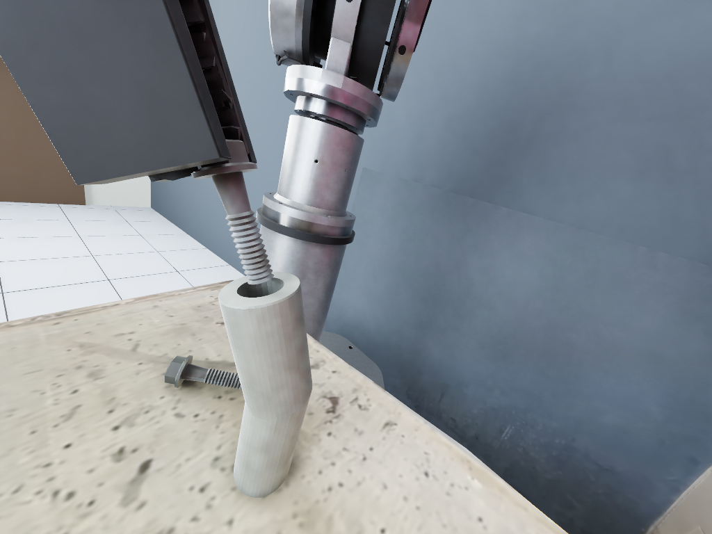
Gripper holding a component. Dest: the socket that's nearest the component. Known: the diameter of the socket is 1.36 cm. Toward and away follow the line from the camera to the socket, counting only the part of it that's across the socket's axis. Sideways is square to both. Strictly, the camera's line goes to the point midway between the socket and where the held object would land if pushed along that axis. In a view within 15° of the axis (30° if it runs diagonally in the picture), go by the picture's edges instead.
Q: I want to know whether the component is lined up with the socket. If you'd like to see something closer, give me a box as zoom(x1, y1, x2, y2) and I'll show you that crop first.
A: zoom(180, 170, 350, 340)
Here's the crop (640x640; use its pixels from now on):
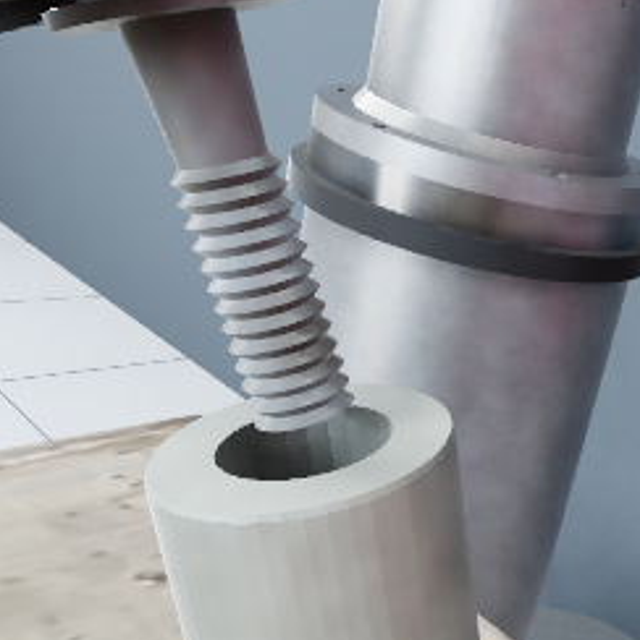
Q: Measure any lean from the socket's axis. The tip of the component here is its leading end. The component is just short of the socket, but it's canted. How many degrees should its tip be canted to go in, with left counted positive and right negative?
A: +6.9°
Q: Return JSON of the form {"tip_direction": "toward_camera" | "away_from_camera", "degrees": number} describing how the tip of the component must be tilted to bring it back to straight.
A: {"tip_direction": "away_from_camera", "degrees": 4.0}
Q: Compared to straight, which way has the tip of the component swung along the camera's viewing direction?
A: Toward the camera
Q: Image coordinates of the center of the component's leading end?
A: (305, 409)
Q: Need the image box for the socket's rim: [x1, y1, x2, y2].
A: [213, 404, 392, 481]
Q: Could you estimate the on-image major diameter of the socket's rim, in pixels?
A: 182
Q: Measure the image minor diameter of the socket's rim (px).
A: 70
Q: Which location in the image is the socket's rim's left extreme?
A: (213, 456)
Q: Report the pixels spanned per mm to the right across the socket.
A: 13.3
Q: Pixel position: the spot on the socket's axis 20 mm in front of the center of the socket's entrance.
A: (260, 194)
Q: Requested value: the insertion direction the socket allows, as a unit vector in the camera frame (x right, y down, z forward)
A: [0.02, 0.93, 0.38]
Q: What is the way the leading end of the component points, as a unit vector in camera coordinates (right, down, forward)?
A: [0.16, 0.92, 0.36]
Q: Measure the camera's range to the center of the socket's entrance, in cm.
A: 8.2 cm
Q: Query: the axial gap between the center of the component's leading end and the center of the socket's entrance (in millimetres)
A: 2.5
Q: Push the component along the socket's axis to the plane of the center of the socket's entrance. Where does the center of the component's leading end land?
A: (310, 438)
